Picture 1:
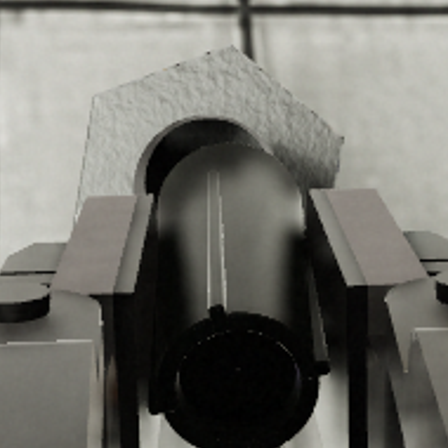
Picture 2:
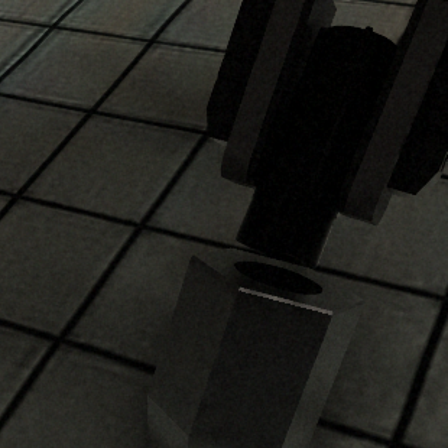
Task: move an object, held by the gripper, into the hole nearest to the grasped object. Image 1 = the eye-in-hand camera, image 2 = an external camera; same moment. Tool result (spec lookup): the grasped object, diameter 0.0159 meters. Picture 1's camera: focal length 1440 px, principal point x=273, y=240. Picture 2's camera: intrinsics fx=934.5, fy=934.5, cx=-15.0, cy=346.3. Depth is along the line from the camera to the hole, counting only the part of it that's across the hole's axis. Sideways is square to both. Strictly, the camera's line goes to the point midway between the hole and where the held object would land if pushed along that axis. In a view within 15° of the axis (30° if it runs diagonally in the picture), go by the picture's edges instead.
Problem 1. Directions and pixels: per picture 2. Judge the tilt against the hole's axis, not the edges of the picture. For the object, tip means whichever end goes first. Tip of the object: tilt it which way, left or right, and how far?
3° to the right

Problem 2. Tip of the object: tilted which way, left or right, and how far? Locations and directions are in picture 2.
3° to the left

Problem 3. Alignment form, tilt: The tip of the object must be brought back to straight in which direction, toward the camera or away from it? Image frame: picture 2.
The tip must be brought back 18° away from the camera.

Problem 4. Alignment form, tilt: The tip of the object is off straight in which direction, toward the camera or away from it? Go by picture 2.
The tip is off straight by 18° toward the camera.

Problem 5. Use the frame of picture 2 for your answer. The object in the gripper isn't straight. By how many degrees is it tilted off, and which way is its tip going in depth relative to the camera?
18°, tip toward the camera

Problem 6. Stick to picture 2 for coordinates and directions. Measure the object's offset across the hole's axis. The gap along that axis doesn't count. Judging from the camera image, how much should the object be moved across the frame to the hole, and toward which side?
2 mm toward the right

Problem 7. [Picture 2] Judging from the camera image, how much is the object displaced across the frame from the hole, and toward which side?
2 mm toward the left

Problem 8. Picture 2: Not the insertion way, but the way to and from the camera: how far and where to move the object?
3 mm closer to the camera

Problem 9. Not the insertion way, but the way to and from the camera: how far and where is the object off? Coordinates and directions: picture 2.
3 mm too far from the camera

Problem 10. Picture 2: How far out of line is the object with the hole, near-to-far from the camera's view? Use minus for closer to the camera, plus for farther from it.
+3 mm
